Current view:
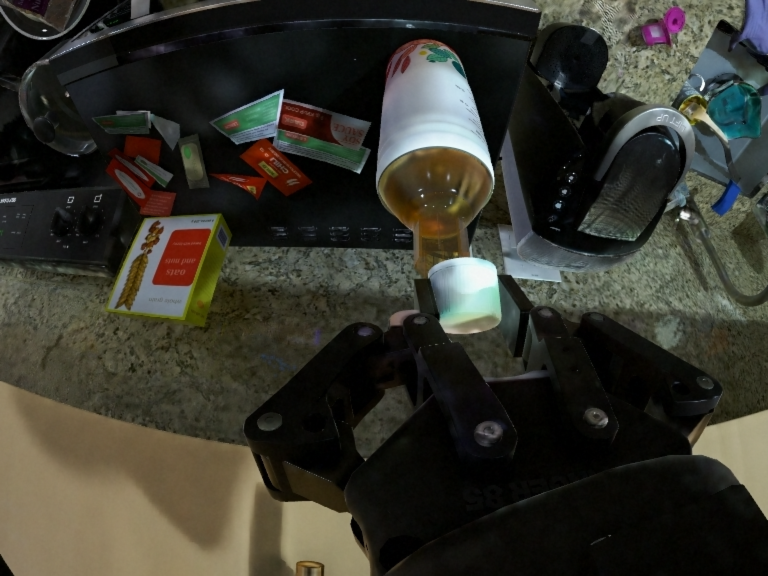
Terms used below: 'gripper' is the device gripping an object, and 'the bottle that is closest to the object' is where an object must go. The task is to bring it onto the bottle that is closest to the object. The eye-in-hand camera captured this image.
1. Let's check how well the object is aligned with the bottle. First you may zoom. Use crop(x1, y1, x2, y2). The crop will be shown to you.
crop(350, 190, 520, 360)
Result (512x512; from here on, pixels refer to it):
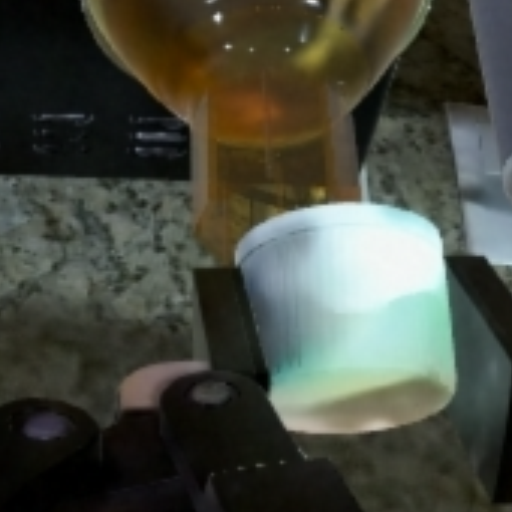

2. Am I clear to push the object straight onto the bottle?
Not yet. Tilt the object's back end 6.3° closer to the camera, pivoting on its leading end. Shift the object 9.0 mm left. Then push it straight on.
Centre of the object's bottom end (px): (337, 250)
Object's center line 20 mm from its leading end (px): (345, 374)
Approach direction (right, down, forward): [0.03, -0.86, 0.51]
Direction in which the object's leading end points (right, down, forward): [0.03, -0.91, 0.41]
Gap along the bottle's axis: 4.7 mm
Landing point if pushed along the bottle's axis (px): (335, 225)
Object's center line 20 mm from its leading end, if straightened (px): (348, 368)
